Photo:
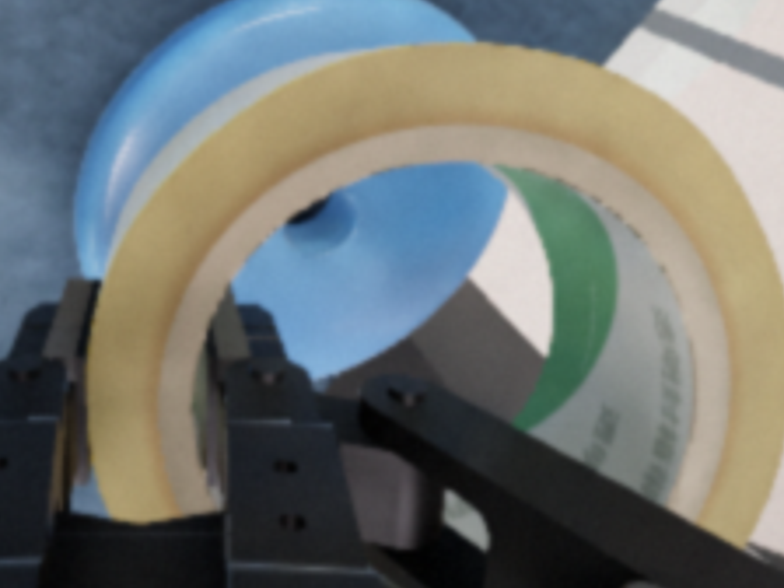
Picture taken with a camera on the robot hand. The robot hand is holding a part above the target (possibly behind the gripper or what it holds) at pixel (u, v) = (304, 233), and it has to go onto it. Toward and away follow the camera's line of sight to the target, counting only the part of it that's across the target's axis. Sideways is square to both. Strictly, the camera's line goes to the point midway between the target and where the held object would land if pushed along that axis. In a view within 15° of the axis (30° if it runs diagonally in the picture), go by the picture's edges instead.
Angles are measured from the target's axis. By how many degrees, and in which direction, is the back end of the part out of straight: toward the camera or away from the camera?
24°, toward the camera
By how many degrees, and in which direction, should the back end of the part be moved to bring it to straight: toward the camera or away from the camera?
24°, away from the camera
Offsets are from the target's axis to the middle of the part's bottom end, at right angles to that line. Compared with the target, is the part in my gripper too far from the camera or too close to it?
It's too far from the camera.
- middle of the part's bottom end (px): [363, 310]
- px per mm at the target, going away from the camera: 3.4
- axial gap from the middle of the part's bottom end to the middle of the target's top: 25.4 mm
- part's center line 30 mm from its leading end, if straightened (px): [435, 412]
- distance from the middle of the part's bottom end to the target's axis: 5.3 mm
